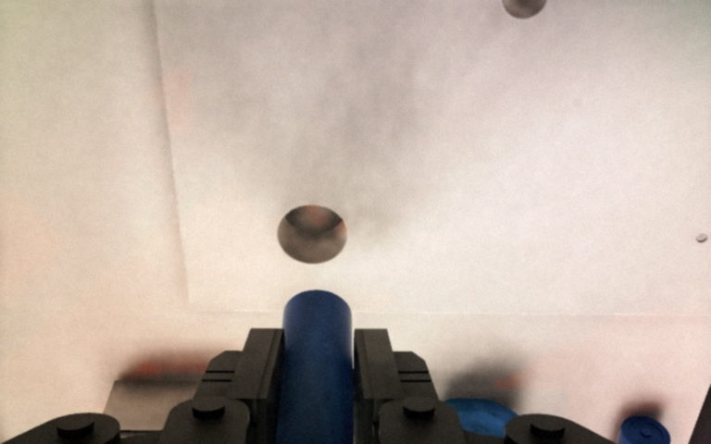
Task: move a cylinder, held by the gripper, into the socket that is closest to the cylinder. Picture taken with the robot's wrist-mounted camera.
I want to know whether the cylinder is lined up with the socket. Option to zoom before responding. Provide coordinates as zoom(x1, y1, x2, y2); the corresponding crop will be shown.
zoom(60, 34, 470, 444)
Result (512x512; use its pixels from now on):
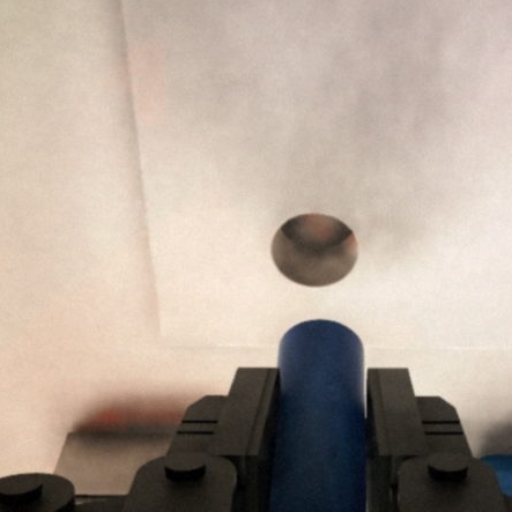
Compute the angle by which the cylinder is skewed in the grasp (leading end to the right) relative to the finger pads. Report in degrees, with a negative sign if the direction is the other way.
1
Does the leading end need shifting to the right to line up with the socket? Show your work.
Leading end at [321, 350], socket at [314, 250]
Gap along the axis ≈ 17.2 mm
Pushed straight in, it lands at [324, 295]
Its miss has a component of 11.6 px to the right
Scale that way ≈ 5.07 px/mm
Offset = 11.6 / 5.07 = 2.3 mm
=> no
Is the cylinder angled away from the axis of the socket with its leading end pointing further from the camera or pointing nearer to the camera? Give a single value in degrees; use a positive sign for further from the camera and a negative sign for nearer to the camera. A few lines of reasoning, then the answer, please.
Leading end at [321, 350]
30 mm back along its center line: [316, 478]
If it were straight, that would be at [316, 471]
The difference has a component of 7.7 px further from the camera
At about 4.5 px/mm, that's 7.7 / 4.5 = 1.7 mm
Its rear end leans asin(1.7 / 30) = 3° that way, so its leading end points nearer to the camera
=> -3
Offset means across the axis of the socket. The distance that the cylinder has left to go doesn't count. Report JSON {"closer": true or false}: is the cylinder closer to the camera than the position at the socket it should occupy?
{"closer": false}
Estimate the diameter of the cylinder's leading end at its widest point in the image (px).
86
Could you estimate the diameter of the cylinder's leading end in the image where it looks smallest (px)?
64
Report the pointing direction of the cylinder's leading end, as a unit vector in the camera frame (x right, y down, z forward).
[-0.01, -0.58, 0.82]
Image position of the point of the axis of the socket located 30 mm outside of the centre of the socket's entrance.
[308, 348]
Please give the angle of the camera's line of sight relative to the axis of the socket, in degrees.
33
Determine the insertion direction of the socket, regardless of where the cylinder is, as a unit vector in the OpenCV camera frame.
[-0.01, -0.53, 0.85]
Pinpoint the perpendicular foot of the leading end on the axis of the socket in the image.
[311, 303]
